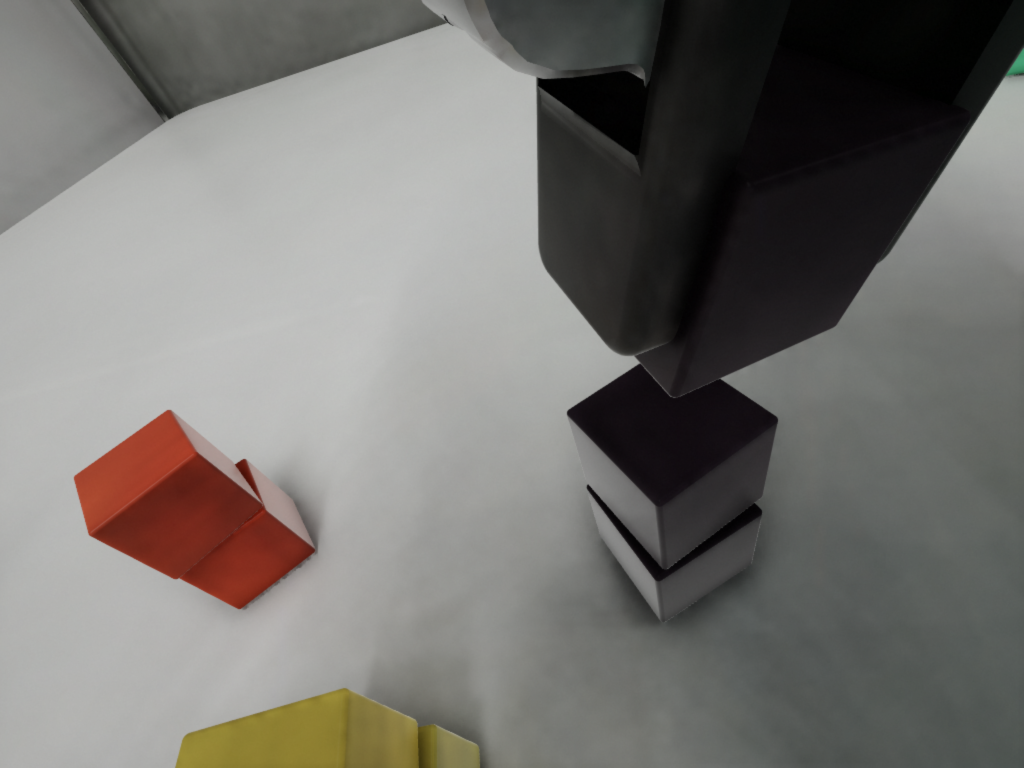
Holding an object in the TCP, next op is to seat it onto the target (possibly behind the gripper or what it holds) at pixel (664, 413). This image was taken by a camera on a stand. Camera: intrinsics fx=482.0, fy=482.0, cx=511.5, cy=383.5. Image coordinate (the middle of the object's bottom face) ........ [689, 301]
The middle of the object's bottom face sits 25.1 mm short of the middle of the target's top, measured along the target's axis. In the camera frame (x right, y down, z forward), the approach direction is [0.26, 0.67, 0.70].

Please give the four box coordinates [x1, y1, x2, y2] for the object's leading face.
[559, 229, 837, 403]
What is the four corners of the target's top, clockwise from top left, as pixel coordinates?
[563, 410], [669, 341], [782, 416], [658, 507]
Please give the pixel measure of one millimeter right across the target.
6.0
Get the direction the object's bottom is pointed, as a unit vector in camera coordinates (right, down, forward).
[0.04, 0.64, 0.77]
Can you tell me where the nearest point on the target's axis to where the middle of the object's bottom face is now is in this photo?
[657, 300]
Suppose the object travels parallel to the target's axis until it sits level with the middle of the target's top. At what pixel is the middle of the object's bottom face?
[689, 417]
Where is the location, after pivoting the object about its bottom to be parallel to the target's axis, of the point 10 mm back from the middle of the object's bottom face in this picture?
[689, 236]
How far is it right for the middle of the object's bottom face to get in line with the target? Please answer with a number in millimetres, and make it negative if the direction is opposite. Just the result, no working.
-4.1
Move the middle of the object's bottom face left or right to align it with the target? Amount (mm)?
4.1 mm left
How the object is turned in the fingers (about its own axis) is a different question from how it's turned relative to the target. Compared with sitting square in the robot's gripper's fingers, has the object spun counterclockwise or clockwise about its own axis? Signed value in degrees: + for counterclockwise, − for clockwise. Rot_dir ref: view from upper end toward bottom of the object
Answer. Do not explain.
1.4
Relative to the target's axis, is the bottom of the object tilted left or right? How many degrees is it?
13.3 degrees left
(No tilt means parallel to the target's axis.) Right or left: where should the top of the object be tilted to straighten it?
left
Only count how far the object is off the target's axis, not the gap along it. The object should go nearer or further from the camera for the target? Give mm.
Further, 0.9 mm.
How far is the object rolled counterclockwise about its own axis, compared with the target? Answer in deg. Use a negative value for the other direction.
-5.1
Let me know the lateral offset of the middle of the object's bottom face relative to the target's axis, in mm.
4.3
